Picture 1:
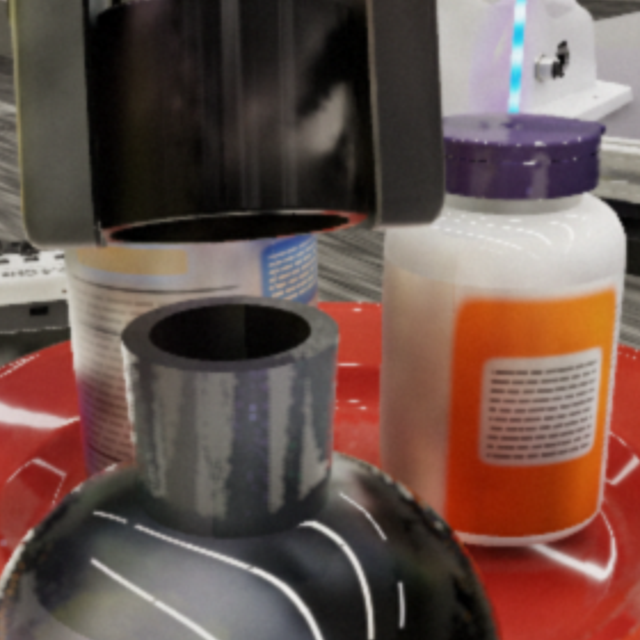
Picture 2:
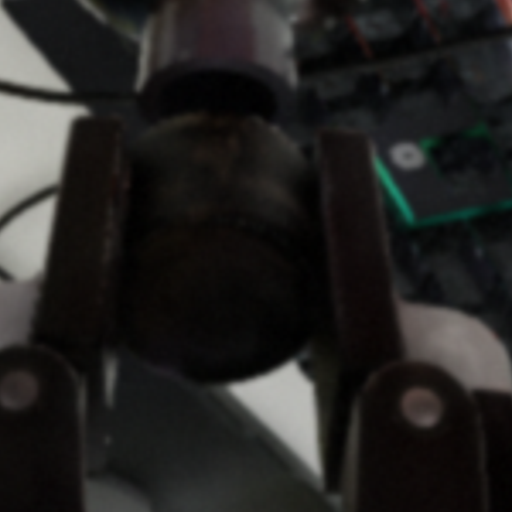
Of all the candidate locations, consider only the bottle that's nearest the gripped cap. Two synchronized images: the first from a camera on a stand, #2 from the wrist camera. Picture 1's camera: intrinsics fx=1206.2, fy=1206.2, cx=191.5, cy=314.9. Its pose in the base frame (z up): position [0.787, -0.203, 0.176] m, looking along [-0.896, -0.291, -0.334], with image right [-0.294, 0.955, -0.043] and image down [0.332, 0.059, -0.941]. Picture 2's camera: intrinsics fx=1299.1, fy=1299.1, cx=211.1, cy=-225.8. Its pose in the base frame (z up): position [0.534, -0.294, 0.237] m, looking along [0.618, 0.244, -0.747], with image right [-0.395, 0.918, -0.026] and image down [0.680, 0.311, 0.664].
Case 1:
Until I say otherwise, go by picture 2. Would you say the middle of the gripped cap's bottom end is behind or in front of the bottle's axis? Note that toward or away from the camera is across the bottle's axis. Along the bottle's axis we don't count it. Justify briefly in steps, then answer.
Picture 2: leading end at (214, 194), bottle at (216, 104)
Picture 1: leading end at (229, 230), bottle at (229, 330)
Let g be the gap along the axis, d the offset away from picture 2's camera, and s the offset to the right in picture 2
s ≈ 0.0 mm
In picture 2 it looks 11.5 mm out along the axis: 0.83 g + 0.56 d = 11.5
In picture 1 it looks 9.7 mm out along the axis: 0.94 g - 0.35 d + 0.04 s = 9.7
Solving: g = 11.6 mm, d = 3.4 mm
Answer: behind
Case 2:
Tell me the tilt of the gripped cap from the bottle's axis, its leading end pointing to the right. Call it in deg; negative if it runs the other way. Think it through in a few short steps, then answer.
Leading end at (214, 194)
20 mm back along its center line: (213, 303)
If it were straight, that would be at (210, 343)
The difference has a component of 2.2 px to the right
At about 8.33 px/mm, that's 2.2 / 8.33 = 0.3 mm
Its rear end leans asin(0.3 / 20) = 1° that way, so its leading end points to the left
Answer: -1
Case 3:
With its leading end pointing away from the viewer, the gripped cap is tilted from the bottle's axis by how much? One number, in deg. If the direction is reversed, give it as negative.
+21
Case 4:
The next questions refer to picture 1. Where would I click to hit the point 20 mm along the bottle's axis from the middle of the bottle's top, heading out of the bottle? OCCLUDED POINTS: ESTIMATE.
(222, 136)
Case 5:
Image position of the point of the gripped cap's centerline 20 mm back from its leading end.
(216, 24)
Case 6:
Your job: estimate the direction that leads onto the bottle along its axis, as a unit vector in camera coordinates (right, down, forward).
[0.04, 0.94, 0.33]
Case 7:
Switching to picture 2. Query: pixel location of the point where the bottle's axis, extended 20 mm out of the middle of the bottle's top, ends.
(213, 239)
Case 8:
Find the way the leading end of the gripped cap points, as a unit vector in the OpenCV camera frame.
[0.01, -0.35, 0.94]
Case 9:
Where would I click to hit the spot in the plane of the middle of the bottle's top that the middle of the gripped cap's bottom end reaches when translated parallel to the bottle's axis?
(216, 119)
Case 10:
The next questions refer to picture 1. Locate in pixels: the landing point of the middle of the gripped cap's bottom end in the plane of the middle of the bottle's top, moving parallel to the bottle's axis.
(233, 342)
